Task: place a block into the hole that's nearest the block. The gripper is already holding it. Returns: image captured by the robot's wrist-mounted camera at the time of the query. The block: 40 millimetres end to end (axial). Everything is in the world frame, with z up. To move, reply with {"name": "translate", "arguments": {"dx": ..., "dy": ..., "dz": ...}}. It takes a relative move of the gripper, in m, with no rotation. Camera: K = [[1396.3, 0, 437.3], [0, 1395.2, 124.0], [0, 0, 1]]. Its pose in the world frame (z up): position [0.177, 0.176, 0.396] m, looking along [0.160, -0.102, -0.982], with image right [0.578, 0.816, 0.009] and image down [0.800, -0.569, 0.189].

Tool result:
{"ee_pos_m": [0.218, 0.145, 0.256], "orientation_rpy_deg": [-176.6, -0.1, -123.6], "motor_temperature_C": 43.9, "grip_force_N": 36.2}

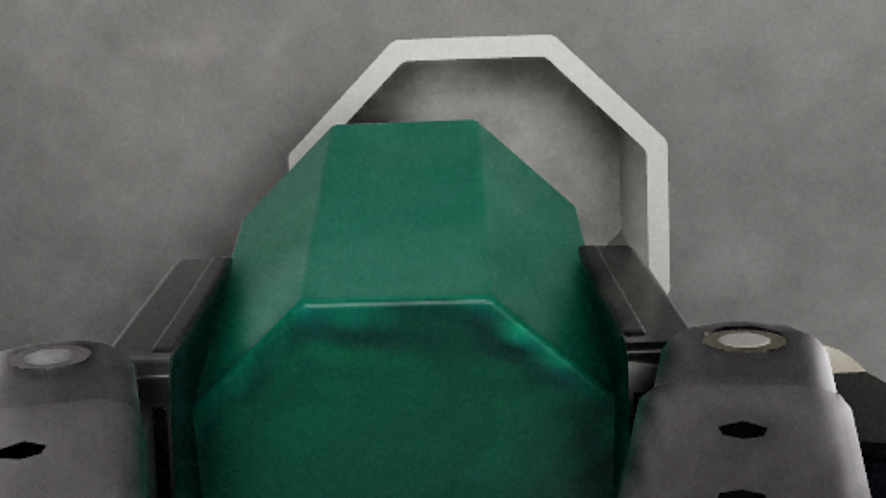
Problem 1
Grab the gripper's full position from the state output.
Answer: [0.218, 0.145, 0.256]
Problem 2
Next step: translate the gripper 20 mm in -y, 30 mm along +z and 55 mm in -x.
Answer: {"name": "translate", "arguments": {"dx": -0.055, "dy": -0.020, "dz": 0.030}}
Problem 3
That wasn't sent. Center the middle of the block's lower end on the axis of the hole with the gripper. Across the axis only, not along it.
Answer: {"name": "translate", "arguments": {"dx": 0.001, "dy": 0.009, "dz": 0.000}}
